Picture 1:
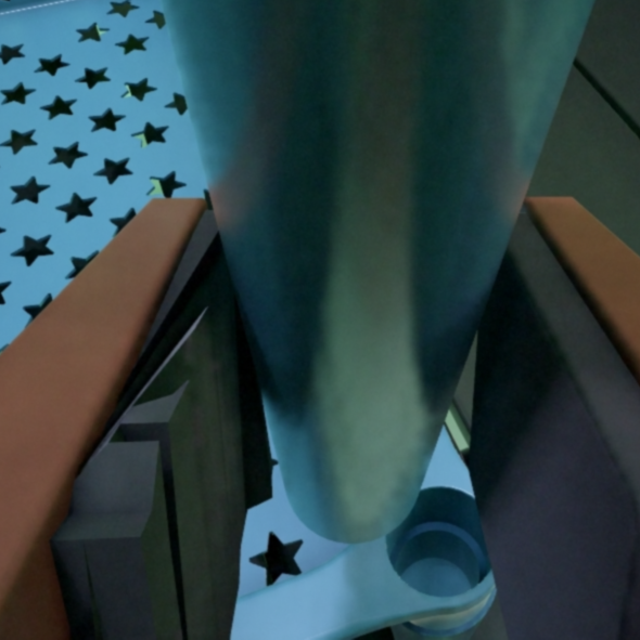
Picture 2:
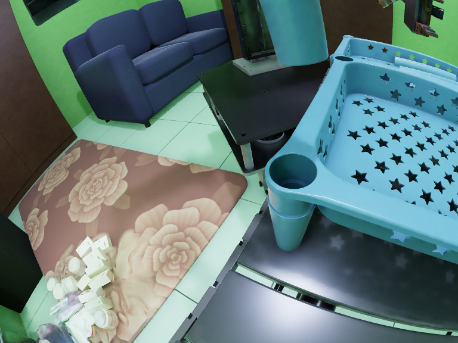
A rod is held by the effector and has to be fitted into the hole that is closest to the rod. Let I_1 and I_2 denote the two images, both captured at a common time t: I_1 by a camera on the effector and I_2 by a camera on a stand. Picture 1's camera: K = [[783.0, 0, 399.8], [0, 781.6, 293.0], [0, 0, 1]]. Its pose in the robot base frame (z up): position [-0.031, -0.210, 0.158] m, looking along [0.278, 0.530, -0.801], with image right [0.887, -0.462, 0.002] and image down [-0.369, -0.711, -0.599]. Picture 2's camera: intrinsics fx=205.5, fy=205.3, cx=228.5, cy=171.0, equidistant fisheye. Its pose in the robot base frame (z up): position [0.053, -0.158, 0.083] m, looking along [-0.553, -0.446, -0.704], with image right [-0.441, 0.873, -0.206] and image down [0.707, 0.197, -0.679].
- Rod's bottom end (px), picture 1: (352, 477)
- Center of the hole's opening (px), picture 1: (441, 539)
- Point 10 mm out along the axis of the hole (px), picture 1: (444, 518)
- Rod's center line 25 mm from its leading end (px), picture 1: (356, 402)
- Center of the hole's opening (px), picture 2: (293, 169)
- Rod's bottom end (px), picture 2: (303, 60)
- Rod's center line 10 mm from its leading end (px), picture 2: (297, 32)
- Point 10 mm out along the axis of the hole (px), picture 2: (293, 150)
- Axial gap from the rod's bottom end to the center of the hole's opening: 39.1 mm
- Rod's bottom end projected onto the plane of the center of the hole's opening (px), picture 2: (303, 146)
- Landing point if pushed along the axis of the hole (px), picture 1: (363, 571)
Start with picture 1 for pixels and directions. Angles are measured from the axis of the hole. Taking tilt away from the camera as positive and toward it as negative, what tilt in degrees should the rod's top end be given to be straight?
+6°
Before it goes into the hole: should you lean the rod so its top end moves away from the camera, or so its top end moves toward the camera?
away
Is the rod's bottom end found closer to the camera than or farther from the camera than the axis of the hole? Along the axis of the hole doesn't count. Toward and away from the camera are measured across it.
Closer
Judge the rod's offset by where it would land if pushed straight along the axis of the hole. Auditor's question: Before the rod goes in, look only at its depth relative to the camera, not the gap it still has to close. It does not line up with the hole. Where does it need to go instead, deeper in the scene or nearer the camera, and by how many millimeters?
Deeper in the scene, 5.9 mm
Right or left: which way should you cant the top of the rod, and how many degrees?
Left, 4 degrees
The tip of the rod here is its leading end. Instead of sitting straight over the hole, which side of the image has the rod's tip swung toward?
Left
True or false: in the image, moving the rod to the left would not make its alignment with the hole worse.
False
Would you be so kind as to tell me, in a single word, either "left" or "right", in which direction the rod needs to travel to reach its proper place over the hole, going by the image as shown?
right
